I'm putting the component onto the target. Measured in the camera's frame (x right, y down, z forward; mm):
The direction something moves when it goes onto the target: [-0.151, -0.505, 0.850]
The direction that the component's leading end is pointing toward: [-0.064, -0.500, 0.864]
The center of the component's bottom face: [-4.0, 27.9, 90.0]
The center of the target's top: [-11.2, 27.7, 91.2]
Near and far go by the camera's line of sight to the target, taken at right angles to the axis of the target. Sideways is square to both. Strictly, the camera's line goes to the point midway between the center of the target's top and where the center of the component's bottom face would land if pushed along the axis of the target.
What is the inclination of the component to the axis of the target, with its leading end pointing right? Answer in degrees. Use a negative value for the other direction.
5
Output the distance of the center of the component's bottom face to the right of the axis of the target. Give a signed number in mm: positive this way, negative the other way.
7.0
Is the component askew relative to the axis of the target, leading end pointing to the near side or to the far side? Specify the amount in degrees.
1° to the far side
